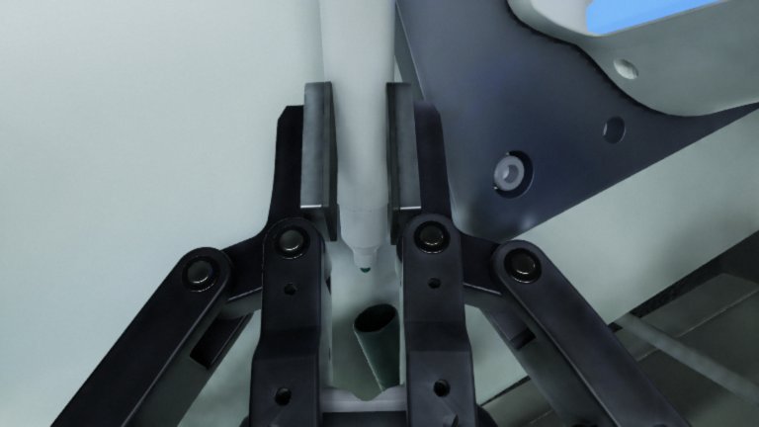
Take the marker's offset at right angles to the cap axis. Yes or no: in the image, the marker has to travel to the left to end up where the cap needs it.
Yes
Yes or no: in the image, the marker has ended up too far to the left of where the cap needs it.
No
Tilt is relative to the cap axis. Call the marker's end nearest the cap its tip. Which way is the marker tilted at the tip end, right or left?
Left
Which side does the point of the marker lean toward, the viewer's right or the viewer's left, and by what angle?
The viewer's left, 16°
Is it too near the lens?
No
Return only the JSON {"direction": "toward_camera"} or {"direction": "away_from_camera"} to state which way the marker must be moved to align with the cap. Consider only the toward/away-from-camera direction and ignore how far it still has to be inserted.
{"direction": "toward_camera"}
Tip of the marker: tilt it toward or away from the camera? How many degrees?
Toward, 16°
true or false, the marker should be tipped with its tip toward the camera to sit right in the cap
true
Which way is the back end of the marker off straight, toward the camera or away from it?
Toward the camera, by 16°.
